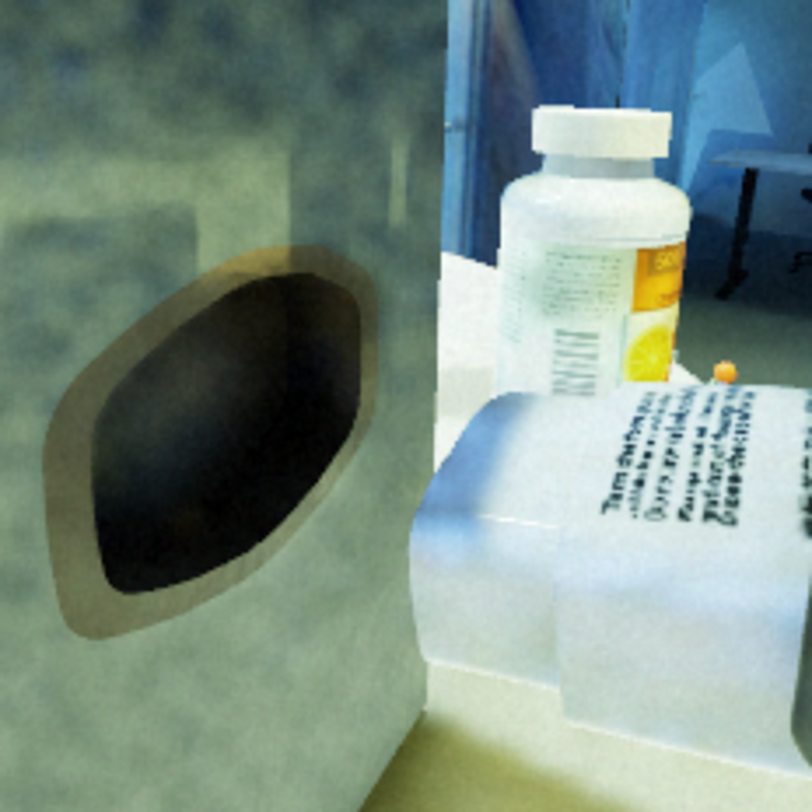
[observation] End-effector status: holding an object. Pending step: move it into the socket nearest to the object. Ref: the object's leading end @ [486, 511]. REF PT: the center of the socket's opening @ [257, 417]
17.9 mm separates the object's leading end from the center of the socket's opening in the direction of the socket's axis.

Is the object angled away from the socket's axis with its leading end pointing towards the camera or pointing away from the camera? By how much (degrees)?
4° away
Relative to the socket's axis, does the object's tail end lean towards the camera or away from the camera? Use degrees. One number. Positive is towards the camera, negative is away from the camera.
+4
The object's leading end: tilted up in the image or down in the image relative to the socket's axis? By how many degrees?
7° down
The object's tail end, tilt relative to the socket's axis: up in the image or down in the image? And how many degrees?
7° up
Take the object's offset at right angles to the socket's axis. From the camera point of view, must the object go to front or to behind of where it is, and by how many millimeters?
To front, 24.6 mm
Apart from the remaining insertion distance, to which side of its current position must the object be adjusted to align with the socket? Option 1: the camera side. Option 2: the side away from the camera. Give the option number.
1
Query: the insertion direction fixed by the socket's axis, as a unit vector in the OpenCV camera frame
[-0.91, -0.14, 0.39]
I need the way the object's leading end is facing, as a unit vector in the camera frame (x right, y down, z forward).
[-0.91, -0.01, 0.42]
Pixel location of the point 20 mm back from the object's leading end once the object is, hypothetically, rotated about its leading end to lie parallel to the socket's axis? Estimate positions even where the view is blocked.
[657, 554]
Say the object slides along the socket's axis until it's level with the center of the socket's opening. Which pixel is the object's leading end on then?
[353, 478]
